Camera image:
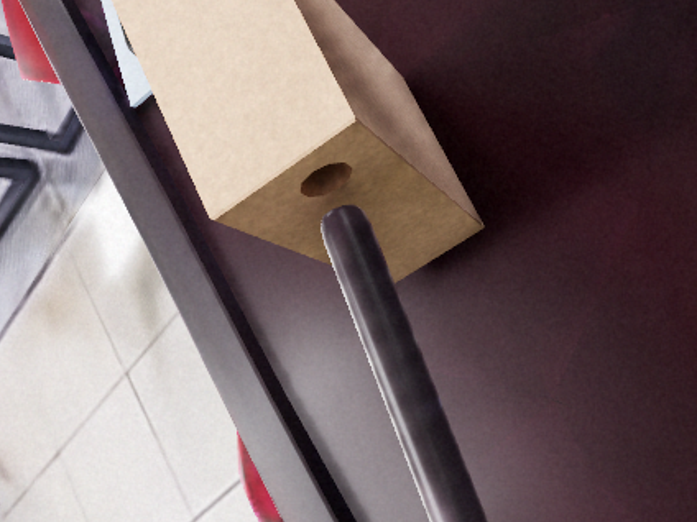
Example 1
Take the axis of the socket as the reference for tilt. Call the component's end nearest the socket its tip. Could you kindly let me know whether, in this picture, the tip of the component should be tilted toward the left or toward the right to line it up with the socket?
The tip should be tilted toward the left.
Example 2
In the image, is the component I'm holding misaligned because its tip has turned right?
Yes
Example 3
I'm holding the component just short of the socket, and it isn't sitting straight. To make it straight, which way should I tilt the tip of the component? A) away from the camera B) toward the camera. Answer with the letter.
A
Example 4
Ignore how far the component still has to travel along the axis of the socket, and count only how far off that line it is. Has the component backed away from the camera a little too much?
Yes
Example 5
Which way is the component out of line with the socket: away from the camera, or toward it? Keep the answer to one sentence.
It is out of line away from the camera.
